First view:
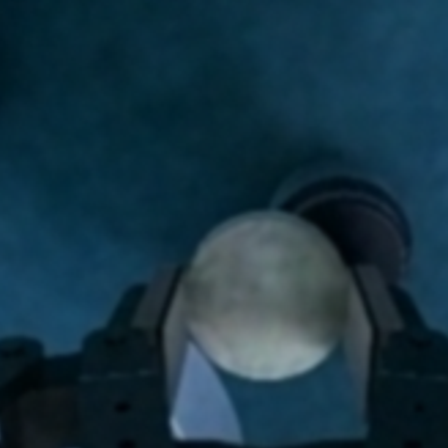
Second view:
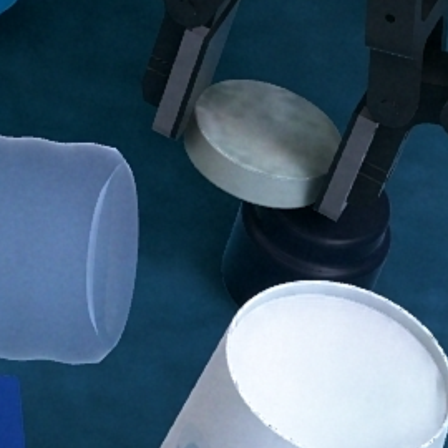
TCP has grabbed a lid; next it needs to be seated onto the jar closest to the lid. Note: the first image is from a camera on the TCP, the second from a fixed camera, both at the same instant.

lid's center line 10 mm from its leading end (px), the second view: (269, 128)
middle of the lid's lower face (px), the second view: (257, 158)
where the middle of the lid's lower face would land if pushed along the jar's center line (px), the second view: (252, 172)
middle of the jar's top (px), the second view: (327, 194)
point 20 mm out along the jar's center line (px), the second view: (348, 140)
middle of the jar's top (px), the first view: (344, 264)
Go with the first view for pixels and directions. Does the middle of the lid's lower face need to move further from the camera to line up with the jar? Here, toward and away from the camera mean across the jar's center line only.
no
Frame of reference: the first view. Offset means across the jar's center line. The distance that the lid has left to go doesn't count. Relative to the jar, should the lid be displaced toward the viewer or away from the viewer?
Toward the viewer
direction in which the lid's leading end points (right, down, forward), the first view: [-0.03, -0.15, 0.99]
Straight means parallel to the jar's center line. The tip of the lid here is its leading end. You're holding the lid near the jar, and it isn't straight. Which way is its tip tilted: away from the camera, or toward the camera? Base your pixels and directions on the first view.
away
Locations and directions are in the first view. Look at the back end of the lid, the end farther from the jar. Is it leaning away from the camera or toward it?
Toward it
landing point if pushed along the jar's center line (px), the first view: (267, 281)
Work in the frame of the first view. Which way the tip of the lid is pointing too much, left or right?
It points too much to the left.
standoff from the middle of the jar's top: 5 mm
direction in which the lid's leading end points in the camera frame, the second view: [-0.32, 0.75, 0.58]
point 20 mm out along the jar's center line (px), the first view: (352, 297)
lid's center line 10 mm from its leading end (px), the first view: (266, 301)
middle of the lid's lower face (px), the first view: (266, 290)
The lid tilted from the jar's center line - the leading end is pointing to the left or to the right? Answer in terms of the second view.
left
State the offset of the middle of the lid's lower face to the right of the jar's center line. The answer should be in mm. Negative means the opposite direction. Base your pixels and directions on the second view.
-20
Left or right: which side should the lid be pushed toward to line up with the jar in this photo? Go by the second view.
right
